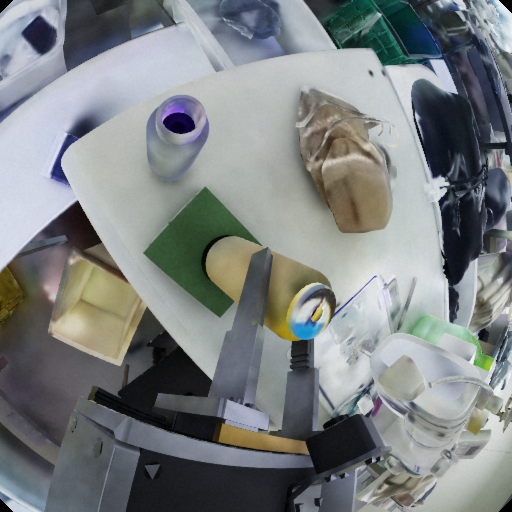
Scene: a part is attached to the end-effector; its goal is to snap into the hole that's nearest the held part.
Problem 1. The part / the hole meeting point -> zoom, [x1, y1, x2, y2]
[160, 140, 360, 340]
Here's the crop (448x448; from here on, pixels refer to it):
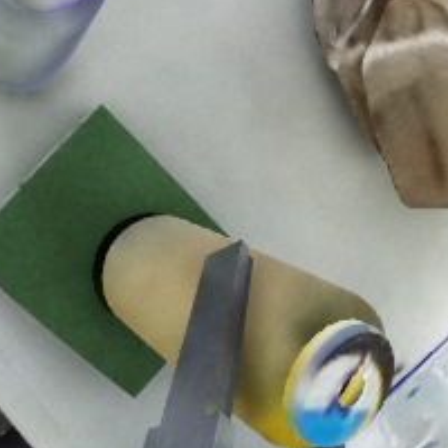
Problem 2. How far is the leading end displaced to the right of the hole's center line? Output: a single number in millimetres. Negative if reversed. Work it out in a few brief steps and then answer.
Leading end at (154, 271), hole at (150, 271)
Gap along the axis ≈ 4.9 mm
Pushed straight in, it lands at (151, 269)
Its miss has a component of 1.2 px to the right
Scale that way ≈ 2.29 px/mm
Offset = 1.2 / 2.29 = 0.5 mm
Final answer: +0.5
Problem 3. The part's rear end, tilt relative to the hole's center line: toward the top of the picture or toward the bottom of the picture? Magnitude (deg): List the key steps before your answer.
Leading end at (154, 271)
50 mm back along its center line: (216, 309)
If it were straight, that would be at (196, 298)
The difference has a component of 13.4 px toward the bottom of the picture
At about 2.91 px/mm, that's 13.4 / 2.91 = 4.6 mm
Its rear end leans asin(4.6 / 50) = 5° that way, so its leading end points toward the top of the picture
Final answer: down, 5°
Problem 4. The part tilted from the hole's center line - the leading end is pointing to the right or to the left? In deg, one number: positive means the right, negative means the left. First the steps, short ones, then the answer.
Leading end at (154, 271)
50 mm back along its center line: (216, 309)
If it were straight, that would be at (196, 298)
The difference has a component of 20.8 px to the right
At about 2.82 px/mm, that's 20.8 / 2.82 = 7.4 mm
Its rear end leans asin(7.4 / 50) = 9° that way, so its leading end points to the left
Final answer: -9
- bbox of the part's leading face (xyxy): [101, 216, 203, 324]
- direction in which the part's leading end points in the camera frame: [-0.51, -0.24, 0.83]
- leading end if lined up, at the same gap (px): (153, 273)
